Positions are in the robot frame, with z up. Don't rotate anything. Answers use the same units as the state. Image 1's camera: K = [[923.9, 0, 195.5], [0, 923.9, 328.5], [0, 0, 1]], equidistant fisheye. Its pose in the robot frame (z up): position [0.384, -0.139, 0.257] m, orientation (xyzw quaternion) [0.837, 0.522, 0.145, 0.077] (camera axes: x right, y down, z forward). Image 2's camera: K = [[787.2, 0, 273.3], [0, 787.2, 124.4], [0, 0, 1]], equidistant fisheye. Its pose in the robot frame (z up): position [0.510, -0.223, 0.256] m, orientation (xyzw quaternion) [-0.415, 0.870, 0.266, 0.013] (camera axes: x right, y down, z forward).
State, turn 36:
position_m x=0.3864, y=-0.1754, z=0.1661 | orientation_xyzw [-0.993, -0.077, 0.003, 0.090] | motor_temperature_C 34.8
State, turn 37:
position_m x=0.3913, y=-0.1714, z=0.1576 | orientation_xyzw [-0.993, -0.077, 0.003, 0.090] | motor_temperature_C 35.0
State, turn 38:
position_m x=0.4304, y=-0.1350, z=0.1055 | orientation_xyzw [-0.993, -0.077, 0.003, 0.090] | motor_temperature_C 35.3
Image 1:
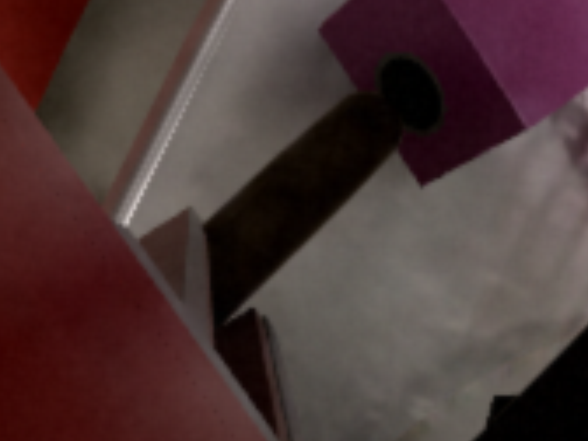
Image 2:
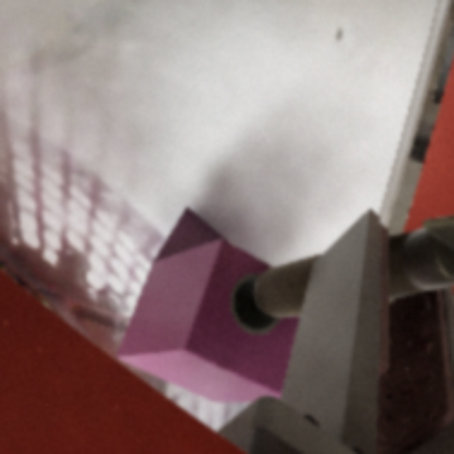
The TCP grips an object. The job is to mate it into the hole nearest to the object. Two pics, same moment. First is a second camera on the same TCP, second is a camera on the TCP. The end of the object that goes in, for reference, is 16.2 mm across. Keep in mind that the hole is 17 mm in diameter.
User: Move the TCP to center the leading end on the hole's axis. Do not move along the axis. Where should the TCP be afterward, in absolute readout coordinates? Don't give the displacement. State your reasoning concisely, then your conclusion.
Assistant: Now at x=0.4304, y=-0.1350, z=0.1055
Move by x=-0.0012, y=0.0008, z=0.0018
x: 0.4304 - 0.0012 = 0.4292
y: -0.1350 + 0.0008 = -0.1342
z: 0.1055 + 0.0018 = 0.1073
Answer: x=0.4292, y=-0.1342, z=0.1073

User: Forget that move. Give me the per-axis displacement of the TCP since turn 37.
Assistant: x=0.0391, y=0.0364, z=-0.0521

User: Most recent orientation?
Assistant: [-0.993, -0.077, 0.003, 0.090]
